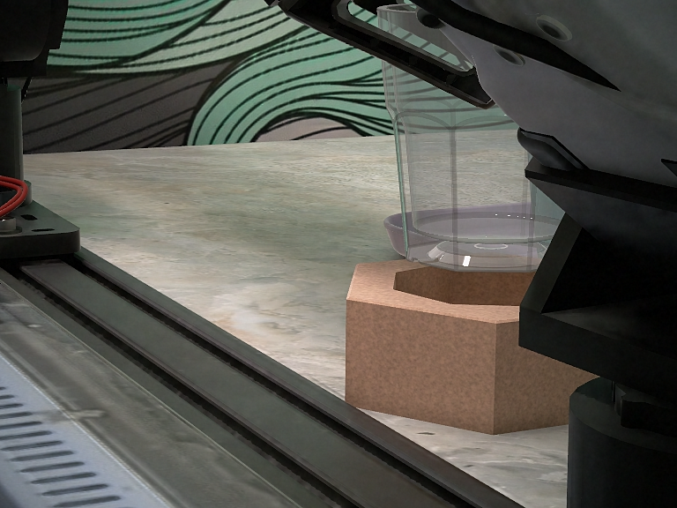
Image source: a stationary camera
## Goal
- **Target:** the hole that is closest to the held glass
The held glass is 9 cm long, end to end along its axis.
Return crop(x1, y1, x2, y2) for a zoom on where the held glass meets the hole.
crop(297, 60, 677, 440)
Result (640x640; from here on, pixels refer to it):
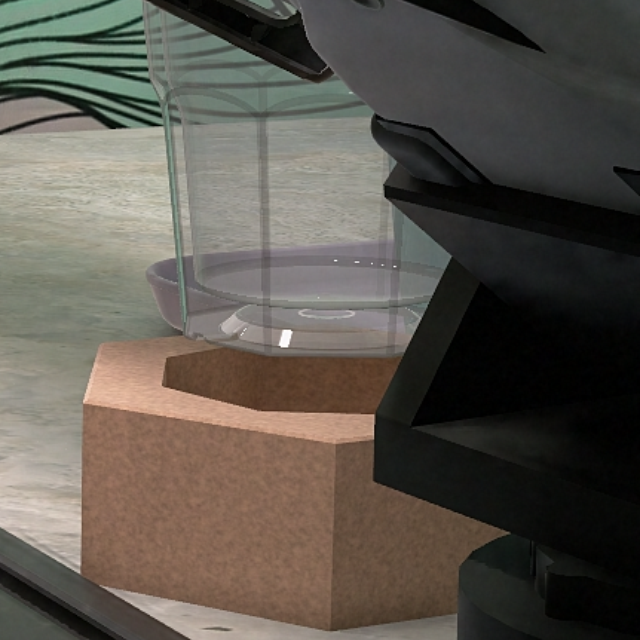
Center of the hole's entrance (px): (330, 375)
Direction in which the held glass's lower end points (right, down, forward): [0.00, 0.98, 0.20]
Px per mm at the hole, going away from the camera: 1.0
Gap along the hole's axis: 2.7 mm
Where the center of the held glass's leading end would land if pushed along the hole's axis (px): (326, 342)
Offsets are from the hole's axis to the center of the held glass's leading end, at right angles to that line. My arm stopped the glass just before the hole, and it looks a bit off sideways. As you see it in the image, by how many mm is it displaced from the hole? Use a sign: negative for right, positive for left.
+1.1 mm
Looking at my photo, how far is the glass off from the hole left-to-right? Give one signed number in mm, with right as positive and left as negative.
-1.1 mm
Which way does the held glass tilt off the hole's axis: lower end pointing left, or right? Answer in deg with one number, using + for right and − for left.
1
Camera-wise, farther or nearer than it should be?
Farther
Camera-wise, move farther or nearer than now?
Nearer
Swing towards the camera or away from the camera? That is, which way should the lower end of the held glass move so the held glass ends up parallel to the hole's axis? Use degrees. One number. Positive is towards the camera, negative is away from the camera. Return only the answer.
0
